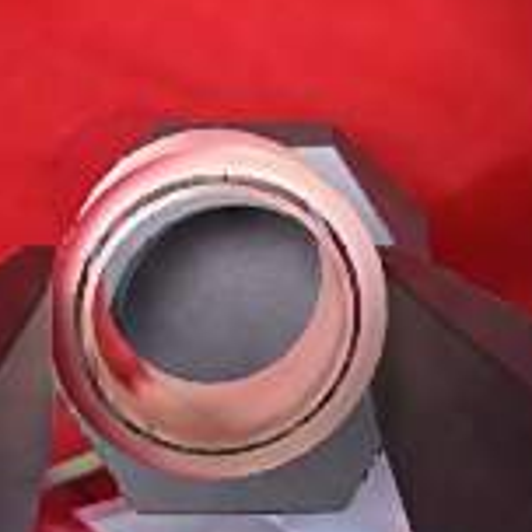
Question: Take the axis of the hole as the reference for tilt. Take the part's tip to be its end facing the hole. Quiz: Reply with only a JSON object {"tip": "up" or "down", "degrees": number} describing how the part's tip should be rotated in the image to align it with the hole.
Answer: {"tip": "down", "degrees": 12}
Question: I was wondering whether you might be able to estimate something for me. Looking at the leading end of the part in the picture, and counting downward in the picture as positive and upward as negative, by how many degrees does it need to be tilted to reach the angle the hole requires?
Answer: +12°
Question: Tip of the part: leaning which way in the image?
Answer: Left
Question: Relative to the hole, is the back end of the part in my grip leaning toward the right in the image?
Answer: Yes
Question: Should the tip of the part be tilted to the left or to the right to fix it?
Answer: The tip should be tilted to the right.
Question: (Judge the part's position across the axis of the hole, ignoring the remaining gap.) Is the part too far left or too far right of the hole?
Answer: left
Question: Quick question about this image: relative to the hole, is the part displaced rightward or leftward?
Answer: It's displaced leftward.
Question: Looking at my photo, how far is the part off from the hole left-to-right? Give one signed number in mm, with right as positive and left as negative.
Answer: -1.3 mm
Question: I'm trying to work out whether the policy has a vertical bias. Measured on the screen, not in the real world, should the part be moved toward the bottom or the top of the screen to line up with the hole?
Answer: Bottom
